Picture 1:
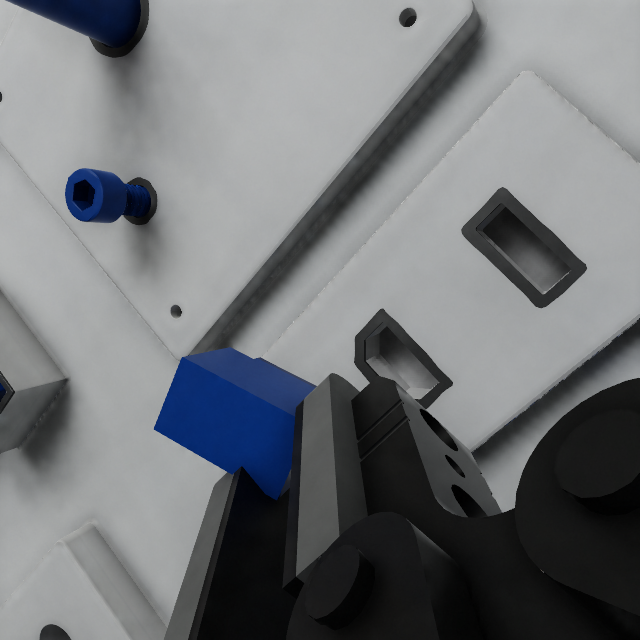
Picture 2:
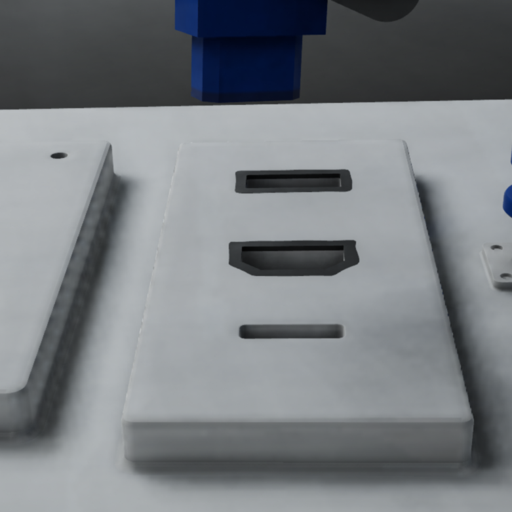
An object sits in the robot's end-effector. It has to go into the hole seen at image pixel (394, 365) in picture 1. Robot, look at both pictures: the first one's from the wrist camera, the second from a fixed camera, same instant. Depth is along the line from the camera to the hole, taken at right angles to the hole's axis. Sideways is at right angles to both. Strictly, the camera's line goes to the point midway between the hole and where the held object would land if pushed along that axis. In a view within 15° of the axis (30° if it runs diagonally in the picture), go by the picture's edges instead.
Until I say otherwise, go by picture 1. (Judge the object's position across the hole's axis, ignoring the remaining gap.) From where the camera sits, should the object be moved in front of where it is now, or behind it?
in front
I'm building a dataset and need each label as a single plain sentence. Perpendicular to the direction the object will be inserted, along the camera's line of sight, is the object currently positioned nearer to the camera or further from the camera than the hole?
It is positioned further from the camera.
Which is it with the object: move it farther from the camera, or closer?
Move it closer to the camera, 8.9 mm.
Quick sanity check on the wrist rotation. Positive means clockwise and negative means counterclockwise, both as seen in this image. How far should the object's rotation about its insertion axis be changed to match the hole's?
22°
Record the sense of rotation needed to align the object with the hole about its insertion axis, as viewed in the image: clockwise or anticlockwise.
clockwise
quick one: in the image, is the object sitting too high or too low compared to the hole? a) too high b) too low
a
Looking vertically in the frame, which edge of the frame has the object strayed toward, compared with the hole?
The top edge
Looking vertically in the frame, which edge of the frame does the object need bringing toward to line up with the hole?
The bottom edge
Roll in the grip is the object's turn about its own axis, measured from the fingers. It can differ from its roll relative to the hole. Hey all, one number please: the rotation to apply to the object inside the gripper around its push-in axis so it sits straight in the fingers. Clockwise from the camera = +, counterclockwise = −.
22°
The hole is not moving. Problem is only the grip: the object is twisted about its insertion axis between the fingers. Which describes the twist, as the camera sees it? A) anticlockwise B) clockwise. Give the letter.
A
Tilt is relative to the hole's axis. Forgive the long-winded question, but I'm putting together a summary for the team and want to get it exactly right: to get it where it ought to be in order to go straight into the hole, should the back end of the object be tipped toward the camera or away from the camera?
Away
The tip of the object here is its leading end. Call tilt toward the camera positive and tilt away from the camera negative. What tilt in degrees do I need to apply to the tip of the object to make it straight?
+9°
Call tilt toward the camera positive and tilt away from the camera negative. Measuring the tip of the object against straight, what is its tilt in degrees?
-9°
